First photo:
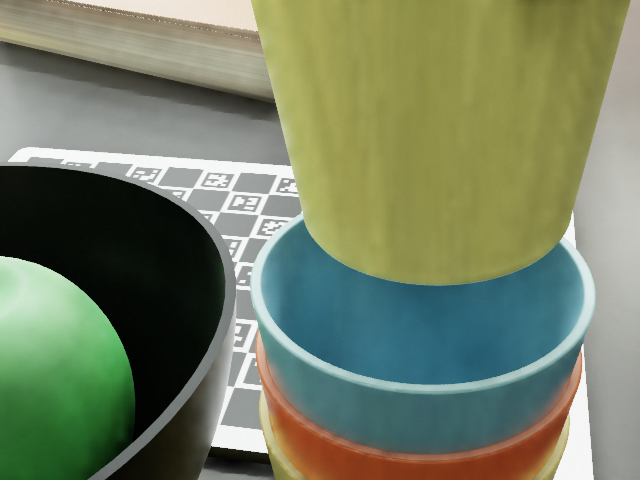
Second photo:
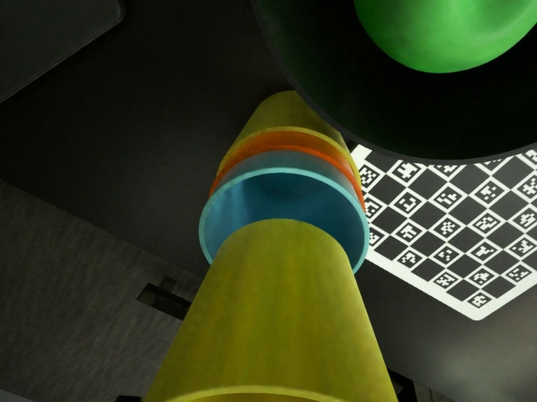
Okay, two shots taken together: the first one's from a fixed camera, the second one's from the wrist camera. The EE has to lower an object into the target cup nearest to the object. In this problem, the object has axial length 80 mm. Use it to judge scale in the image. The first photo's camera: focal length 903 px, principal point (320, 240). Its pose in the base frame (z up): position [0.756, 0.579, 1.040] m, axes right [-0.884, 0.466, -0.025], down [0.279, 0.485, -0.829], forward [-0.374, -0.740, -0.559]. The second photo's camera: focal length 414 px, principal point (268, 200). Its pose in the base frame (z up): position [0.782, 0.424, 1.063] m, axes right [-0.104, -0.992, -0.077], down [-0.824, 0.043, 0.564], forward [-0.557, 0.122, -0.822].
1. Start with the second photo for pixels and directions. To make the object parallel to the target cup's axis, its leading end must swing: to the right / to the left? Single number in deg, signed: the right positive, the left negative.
0
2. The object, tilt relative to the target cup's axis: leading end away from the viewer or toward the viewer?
Away
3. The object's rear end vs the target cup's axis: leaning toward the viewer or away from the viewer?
Toward
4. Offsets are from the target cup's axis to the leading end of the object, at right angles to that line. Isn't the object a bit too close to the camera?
No
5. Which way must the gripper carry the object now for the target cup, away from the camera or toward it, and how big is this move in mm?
Toward the camera, 3 mm.
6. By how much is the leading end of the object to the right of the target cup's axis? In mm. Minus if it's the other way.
0
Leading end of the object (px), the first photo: (434, 210)
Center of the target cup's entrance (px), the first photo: (419, 273)
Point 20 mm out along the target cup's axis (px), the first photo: (423, 199)
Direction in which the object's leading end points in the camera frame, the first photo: [0.06, 0.82, 0.57]
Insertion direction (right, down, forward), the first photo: [0.03, 0.83, 0.56]
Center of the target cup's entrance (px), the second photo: (282, 241)
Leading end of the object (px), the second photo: (281, 271)
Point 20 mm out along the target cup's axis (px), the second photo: (280, 272)
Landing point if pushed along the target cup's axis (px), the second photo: (283, 247)
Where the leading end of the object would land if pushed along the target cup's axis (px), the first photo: (431, 269)
